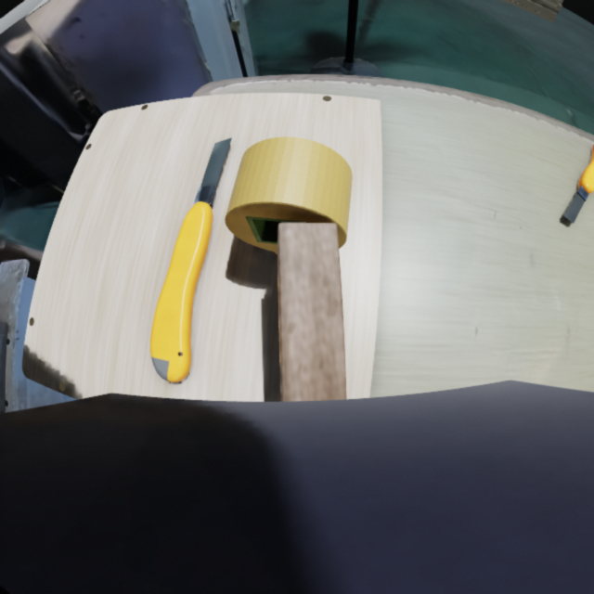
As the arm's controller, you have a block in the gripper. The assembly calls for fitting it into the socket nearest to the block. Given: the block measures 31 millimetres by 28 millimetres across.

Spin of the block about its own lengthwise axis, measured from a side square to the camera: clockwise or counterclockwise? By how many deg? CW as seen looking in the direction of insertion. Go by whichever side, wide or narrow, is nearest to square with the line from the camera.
clockwise, 7°
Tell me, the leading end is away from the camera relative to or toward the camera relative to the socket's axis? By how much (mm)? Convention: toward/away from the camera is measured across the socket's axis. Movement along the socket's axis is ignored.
toward, 19.8 mm
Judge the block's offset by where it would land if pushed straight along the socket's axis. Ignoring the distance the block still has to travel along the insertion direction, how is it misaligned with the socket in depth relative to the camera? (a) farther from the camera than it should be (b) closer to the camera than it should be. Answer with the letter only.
b
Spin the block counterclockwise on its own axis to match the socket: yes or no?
yes
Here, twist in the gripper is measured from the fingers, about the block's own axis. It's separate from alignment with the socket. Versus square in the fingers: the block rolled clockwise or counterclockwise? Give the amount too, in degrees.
clockwise, 8°
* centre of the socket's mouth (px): [285, 233]
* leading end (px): [305, 232]
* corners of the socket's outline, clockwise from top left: [251, 219], [313, 225], [313, 246], [261, 240]
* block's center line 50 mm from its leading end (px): [308, 321]
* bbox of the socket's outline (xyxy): [251, 219, 313, 246]
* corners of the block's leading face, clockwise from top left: [278, 222], [337, 222], [328, 241], [277, 241]
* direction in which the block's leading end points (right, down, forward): [-0.03, -0.98, 0.19]
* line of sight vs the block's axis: 67°
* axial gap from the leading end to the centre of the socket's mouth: 5.7 mm
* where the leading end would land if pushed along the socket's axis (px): [306, 223]
